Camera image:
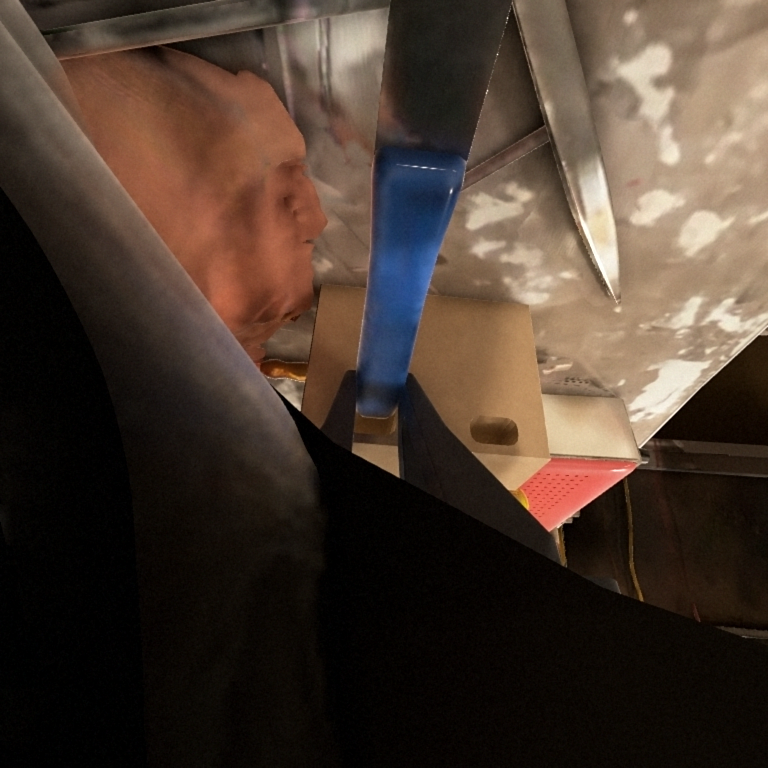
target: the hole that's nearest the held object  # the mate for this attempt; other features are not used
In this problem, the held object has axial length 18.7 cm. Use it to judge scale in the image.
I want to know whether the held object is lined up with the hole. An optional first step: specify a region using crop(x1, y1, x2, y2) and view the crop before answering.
crop(290, 300, 450, 460)
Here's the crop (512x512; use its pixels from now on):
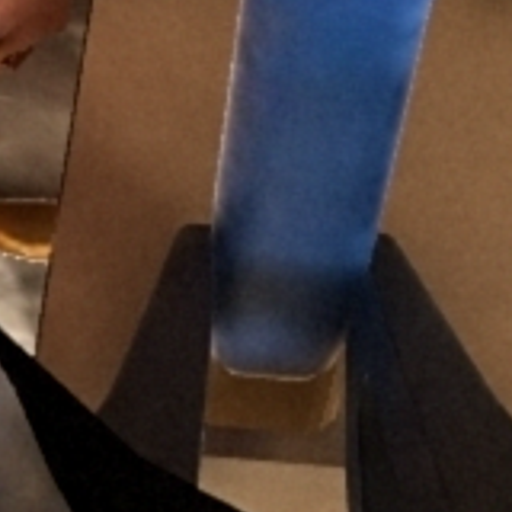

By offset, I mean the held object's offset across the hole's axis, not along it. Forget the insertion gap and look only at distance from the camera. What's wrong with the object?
Too far from the camera.

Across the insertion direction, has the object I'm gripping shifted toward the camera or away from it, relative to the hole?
It has shifted away from the camera.

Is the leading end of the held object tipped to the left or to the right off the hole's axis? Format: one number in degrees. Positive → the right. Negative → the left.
-1
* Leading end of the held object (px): (269, 358)
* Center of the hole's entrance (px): (261, 383)
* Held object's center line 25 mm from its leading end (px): (290, 247)
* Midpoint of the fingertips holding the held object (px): (281, 267)
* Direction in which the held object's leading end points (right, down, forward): [-0.10, 0.49, 0.86]
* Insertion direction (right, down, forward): [-0.09, 0.49, 0.86]
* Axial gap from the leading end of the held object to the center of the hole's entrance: 0.28 cm
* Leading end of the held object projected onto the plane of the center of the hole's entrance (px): (267, 369)
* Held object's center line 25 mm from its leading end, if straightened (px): (288, 247)
